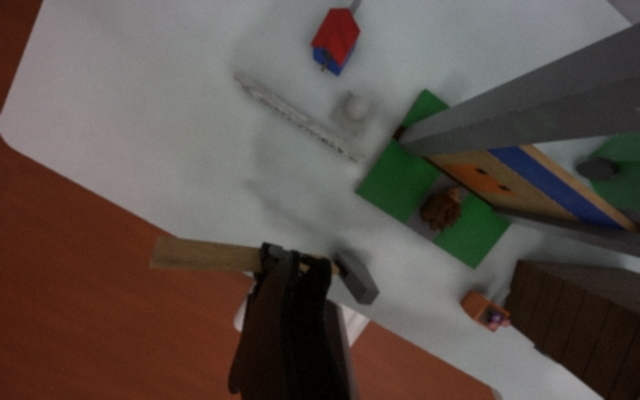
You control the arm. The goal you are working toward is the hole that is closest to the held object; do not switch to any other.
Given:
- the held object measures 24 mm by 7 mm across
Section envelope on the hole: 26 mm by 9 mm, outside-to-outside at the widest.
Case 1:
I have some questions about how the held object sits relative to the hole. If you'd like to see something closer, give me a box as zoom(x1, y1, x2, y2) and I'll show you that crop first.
zoom(280, 210, 380, 310)
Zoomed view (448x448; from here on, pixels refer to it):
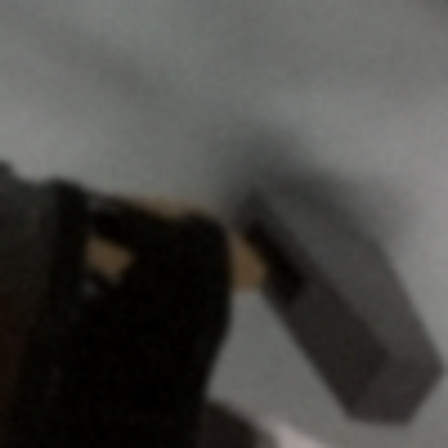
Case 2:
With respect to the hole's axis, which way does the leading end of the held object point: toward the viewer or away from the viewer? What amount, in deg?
1° away
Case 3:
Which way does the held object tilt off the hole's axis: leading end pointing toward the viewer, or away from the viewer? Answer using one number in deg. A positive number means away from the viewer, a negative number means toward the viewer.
1
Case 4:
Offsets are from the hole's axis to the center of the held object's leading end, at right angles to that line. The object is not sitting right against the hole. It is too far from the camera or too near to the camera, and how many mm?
Too near to the camera, by 7.5 mm.
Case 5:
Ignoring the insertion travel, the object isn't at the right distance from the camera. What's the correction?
Move it farther from the camera.
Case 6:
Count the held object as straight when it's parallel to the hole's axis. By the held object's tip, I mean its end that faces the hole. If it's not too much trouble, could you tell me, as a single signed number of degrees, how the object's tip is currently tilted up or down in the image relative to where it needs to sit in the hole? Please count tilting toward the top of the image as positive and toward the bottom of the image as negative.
+7°
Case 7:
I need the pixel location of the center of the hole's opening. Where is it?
[271, 260]
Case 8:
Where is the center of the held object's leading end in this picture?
[232, 247]
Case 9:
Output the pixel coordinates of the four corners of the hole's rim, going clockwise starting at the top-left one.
[255, 214], [308, 281], [288, 310], [238, 241]
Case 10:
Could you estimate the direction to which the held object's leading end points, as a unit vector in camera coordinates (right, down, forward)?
[0.75, 0.27, 0.60]
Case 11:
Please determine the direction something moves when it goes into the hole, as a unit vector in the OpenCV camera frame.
[0.74, 0.38, 0.56]
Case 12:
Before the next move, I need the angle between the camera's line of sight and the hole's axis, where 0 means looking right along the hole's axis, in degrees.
43
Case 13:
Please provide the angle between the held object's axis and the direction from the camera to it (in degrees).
45
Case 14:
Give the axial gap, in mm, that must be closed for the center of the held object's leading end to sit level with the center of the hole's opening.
21.8 mm
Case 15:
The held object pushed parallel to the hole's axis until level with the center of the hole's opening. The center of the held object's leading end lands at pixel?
[292, 263]
